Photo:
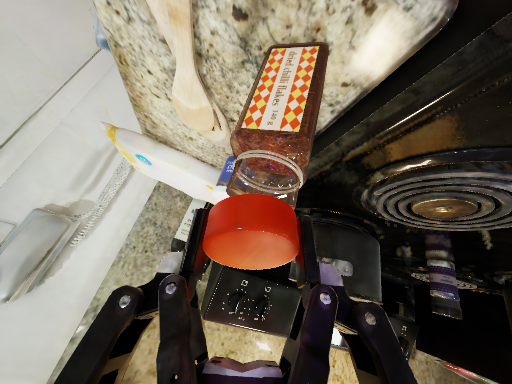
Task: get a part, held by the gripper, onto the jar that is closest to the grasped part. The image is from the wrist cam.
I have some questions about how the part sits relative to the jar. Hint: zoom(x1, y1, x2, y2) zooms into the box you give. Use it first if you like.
zoom(180, 140, 320, 280)
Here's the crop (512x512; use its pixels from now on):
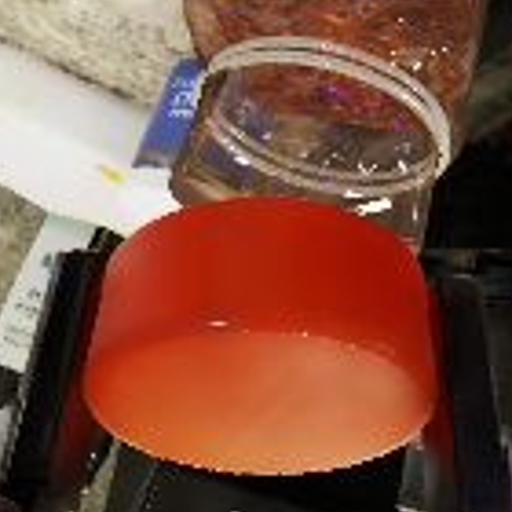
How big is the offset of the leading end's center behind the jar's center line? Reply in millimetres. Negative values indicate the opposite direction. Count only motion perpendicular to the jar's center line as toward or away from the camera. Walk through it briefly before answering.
Leading end at (264, 296), jar at (290, 225)
Gap along the axis ≈ 16.2 mm
Pushed straight on, it lands at (288, 215)
Its miss has a component of 8.3 px toward the viewer
Scale that way ≈ 1.81 px/mm
Offset = 8.3 / 1.81 = 4.6 mm
Final answer: -4.6
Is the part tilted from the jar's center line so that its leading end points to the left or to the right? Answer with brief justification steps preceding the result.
Leading end at (264, 296)
20 mm back along its center line: (259, 402)
If it were straight, that would be at (231, 409)
The difference has a component of 24.7 px to the right
At about 6.11 px/mm, that's 24.7 / 6.11 = 4.0 mm
Its back end leans asin(4.0 / 20) = 12° that way, so its leading end points to the left
Final answer: left
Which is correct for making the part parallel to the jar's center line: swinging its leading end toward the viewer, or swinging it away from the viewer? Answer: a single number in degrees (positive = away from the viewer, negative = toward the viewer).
-21
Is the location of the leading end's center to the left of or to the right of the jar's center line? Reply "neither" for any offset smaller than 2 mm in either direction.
neither
